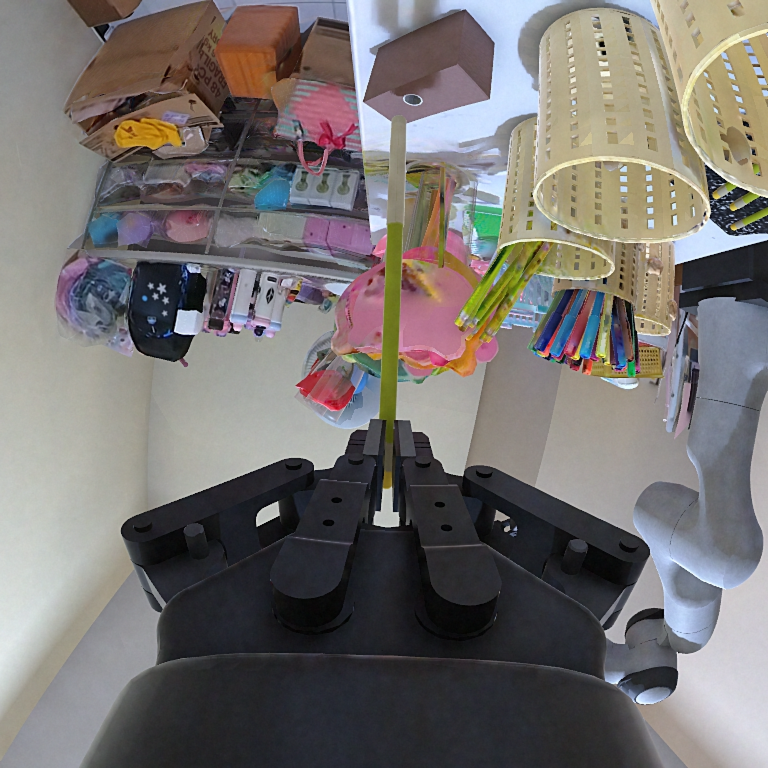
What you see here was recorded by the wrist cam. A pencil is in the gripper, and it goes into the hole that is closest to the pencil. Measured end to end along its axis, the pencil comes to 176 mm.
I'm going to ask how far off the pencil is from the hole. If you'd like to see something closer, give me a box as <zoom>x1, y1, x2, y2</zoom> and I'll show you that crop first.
<zoom>350, 70, 460, 180</zoom>
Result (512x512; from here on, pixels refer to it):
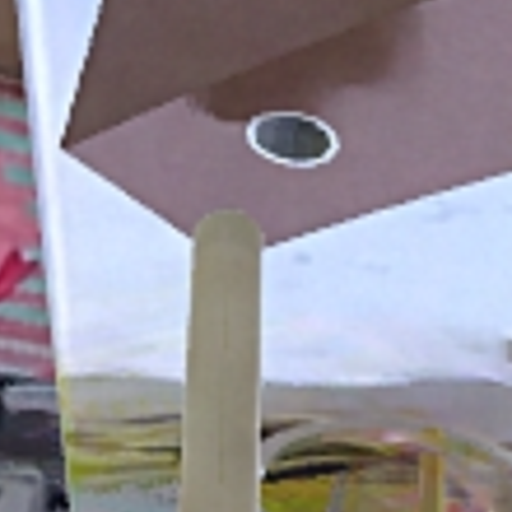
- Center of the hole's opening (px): (292, 139)
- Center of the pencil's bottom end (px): (228, 224)
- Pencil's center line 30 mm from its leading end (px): (220, 439)
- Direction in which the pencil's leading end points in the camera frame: [0.04, -1.00, 0.00]
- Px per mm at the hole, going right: 8.8
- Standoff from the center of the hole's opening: 18.8 mm
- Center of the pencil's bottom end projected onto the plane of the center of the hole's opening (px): (256, 102)

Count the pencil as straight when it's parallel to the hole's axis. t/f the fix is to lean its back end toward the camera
false

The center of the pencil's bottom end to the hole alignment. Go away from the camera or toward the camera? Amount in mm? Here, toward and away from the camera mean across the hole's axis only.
Away, 5.6 mm

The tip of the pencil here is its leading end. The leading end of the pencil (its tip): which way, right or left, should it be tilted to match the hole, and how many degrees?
Right, 7°
